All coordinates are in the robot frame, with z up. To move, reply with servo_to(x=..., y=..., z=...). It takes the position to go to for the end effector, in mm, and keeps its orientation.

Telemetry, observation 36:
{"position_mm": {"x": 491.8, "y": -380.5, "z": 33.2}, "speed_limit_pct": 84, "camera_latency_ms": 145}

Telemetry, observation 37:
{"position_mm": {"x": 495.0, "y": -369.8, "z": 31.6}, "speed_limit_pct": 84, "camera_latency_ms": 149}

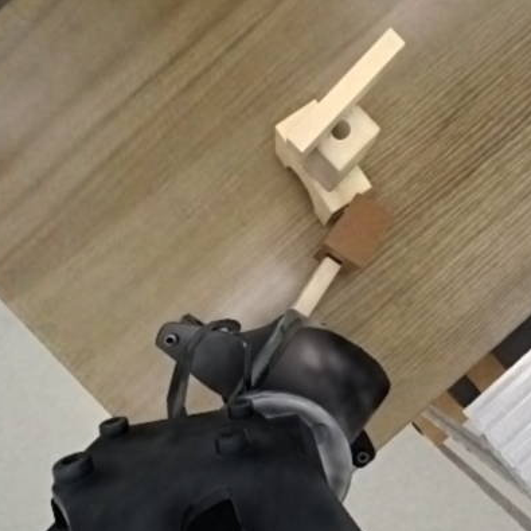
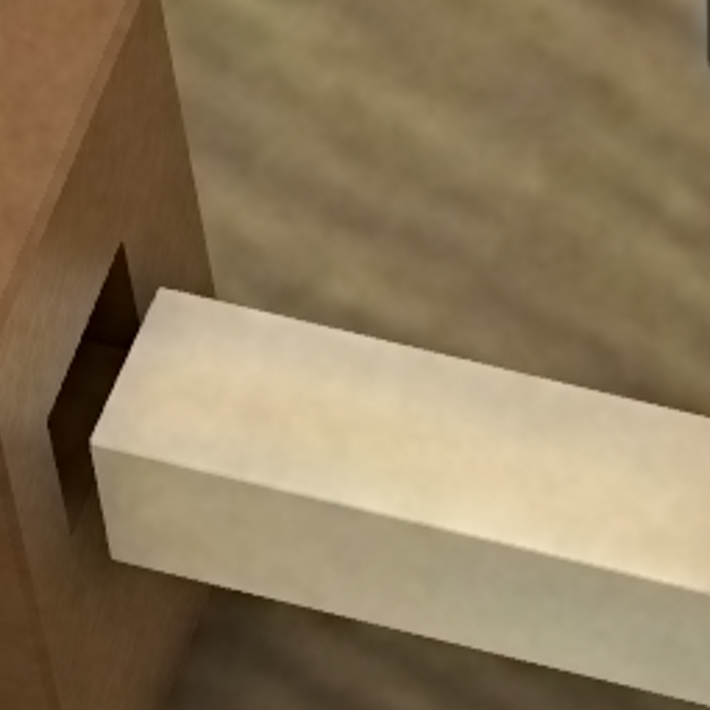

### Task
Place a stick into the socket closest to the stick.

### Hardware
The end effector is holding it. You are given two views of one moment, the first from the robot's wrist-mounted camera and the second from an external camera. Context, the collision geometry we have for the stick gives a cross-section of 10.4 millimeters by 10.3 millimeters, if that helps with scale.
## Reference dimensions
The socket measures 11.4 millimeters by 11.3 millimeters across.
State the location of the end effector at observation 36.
{"x": 491.8, "y": -380.5, "z": 33.2}
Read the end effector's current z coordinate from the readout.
31.6
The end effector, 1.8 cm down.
servo_to(x=495.0, y=-369.8, z=13.6)
